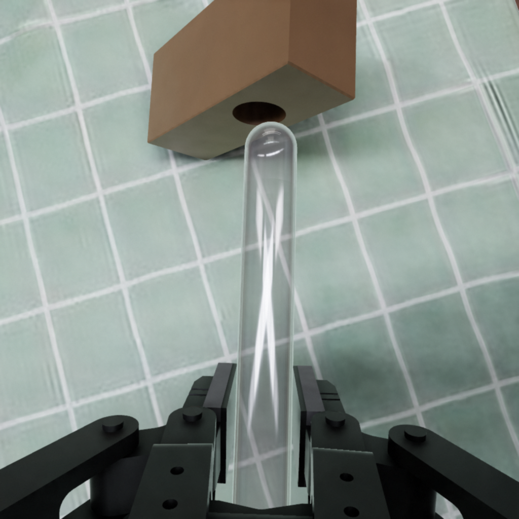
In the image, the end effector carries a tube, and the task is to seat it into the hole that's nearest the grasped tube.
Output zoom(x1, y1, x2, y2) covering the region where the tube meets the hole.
zoom(140, 70, 380, 310)
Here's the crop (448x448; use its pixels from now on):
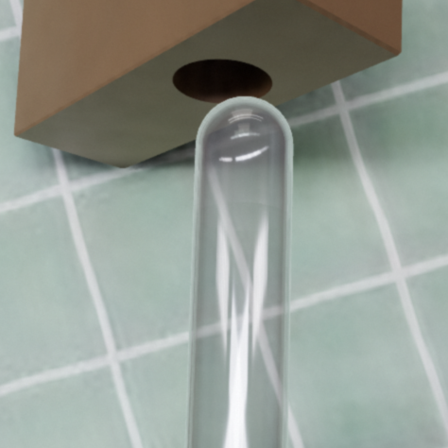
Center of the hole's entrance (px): (222, 82)
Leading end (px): (245, 101)
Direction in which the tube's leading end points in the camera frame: [0.03, -0.99, 0.14]
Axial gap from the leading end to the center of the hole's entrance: 3.8 mm
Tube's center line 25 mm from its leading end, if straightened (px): (240, 223)
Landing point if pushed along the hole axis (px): (246, 83)
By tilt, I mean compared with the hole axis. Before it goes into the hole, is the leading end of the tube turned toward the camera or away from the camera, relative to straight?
away
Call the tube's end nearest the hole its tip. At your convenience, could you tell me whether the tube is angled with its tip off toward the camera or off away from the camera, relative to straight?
Away
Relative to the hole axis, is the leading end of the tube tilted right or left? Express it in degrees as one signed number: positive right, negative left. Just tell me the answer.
-1
